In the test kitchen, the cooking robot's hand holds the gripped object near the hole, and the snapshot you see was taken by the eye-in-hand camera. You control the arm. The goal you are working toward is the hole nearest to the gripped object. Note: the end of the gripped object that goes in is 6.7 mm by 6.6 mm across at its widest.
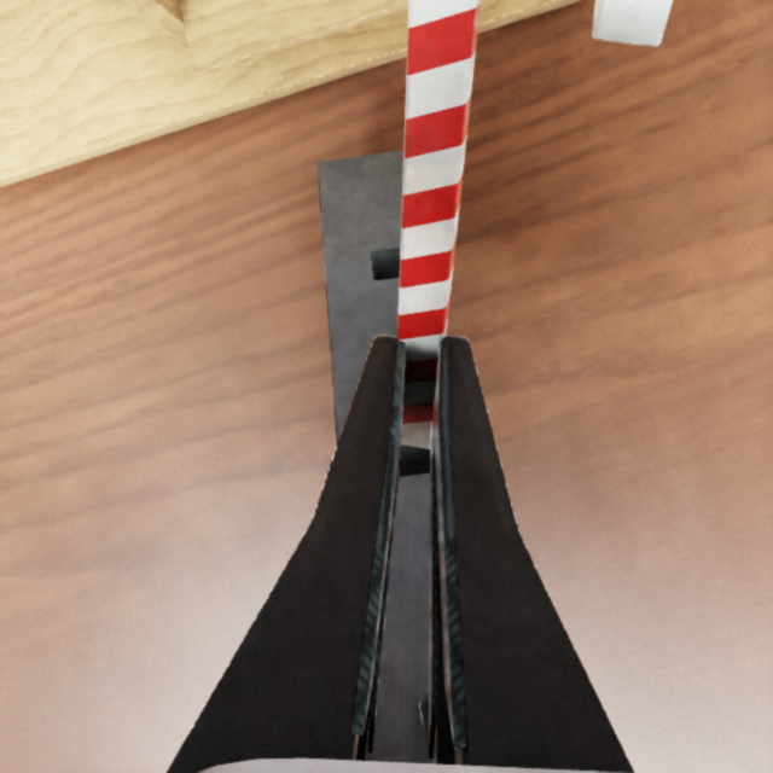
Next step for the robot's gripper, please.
Swing the gripped object's tail end 6° to the left, pivoting on its leading end. Turn it 16° anticlockwise, as seen from its tail end. Shift the gripped object 9.7 mm further from the camera. Then guide it straight in.

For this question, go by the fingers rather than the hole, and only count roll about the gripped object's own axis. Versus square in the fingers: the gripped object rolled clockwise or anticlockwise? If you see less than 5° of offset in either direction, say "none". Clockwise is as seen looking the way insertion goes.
clockwise

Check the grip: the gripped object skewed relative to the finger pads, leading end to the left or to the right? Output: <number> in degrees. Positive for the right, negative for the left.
0
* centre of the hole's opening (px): [415, 454]
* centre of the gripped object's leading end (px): [415, 432]
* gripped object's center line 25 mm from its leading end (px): [422, 340]
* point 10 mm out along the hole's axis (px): [412, 427]
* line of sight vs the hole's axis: 30°
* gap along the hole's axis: 23.9 mm
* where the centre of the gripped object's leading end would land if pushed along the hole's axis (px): [423, 497]
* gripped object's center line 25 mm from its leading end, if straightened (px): [405, 343]
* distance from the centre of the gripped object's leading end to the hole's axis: 9.7 mm
